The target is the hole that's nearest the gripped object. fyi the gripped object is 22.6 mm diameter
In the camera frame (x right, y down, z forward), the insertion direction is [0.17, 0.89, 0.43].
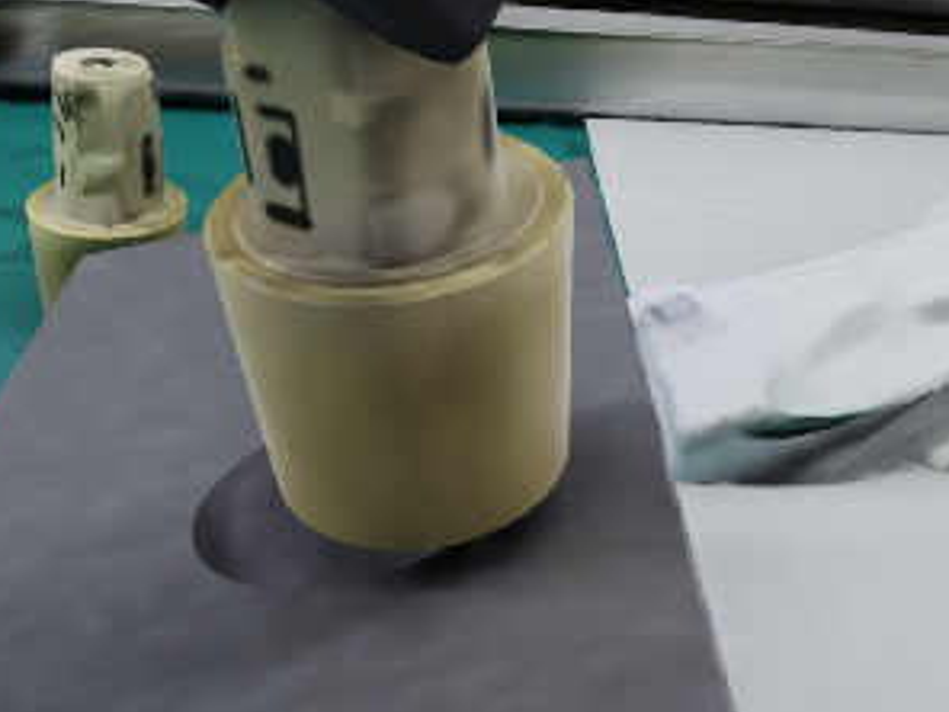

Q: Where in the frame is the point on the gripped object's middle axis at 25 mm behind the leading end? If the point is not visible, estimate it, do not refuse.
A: (378, 118)

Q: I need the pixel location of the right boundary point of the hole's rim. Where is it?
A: (523, 438)

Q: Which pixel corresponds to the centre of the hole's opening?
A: (359, 485)

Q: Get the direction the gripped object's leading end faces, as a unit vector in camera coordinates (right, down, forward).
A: [0.03, 0.84, 0.55]

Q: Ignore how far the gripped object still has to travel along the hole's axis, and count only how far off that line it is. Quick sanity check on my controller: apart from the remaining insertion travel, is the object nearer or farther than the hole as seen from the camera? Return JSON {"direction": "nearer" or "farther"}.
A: {"direction": "nearer"}

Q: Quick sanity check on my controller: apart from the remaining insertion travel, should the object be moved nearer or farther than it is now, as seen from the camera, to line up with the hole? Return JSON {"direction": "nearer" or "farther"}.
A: {"direction": "farther"}

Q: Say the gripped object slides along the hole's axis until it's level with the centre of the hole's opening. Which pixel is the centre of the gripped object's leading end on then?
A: (437, 505)

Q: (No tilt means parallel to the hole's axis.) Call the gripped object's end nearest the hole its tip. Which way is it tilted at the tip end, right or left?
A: left

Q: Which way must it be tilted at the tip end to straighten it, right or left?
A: right

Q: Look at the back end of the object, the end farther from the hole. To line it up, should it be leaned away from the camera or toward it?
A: Away

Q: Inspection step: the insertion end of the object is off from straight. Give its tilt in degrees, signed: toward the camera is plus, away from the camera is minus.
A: -9.4°

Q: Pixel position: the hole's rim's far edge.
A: (342, 412)

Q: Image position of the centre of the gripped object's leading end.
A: (424, 454)

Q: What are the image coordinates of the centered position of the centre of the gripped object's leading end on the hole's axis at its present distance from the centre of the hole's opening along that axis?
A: (345, 436)

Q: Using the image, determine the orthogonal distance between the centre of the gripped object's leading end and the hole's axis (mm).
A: 8 mm

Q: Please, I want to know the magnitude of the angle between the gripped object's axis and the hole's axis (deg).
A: 10.8°
